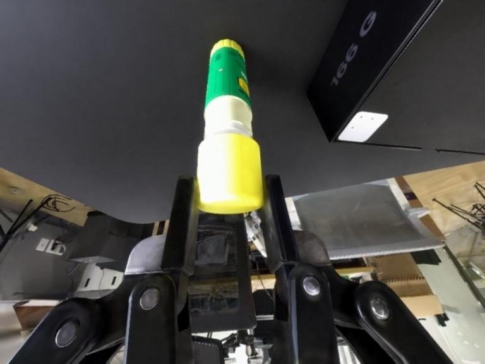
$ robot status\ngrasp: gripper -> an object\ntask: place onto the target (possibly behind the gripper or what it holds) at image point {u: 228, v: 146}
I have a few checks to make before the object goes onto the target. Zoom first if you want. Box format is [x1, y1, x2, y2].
[150, 90, 290, 230]
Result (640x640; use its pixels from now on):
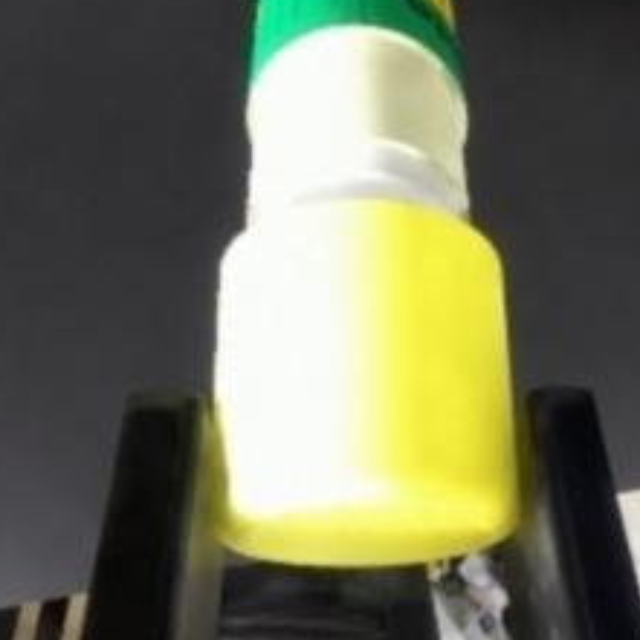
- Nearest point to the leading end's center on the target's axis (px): (360, 298)
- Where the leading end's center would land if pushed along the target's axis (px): (362, 242)
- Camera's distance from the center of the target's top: 9.9 cm

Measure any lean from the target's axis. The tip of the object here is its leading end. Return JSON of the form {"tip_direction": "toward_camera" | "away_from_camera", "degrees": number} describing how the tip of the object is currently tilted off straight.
{"tip_direction": "toward_camera", "degrees": 13.9}
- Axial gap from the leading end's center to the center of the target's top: 6 mm
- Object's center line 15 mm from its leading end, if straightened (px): (364, 388)
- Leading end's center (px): (362, 281)
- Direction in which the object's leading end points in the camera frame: [-0.04, -0.93, 0.36]
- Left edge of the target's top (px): (253, 259)
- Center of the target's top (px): (360, 259)
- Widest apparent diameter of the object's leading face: 280 px
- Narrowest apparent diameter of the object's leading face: 146 px

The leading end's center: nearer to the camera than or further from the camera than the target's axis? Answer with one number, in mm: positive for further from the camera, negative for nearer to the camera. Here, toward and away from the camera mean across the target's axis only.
-3

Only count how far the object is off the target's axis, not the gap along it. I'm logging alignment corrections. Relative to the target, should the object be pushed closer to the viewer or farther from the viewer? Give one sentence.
It should be pushed farther from the viewer.
